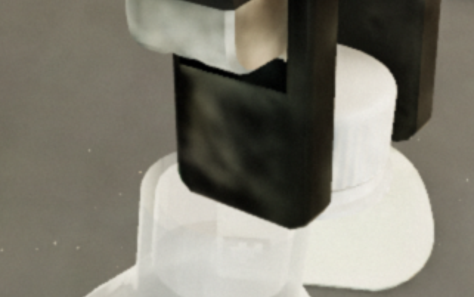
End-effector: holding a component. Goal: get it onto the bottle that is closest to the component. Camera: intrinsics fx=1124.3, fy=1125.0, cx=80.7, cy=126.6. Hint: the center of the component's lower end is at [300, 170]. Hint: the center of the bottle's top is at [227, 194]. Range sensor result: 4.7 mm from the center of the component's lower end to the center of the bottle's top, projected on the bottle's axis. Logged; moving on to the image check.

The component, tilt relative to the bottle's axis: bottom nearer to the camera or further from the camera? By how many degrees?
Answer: 2° nearer
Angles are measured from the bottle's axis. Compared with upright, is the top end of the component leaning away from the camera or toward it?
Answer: away
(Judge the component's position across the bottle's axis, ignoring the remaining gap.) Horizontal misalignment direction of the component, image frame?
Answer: right
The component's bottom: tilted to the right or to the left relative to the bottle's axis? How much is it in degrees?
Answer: 3° right
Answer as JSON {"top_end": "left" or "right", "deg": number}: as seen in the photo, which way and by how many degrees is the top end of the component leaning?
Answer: {"top_end": "left", "deg": 3}
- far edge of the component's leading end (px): [304, 125]
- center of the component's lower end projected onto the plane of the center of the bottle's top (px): [296, 195]
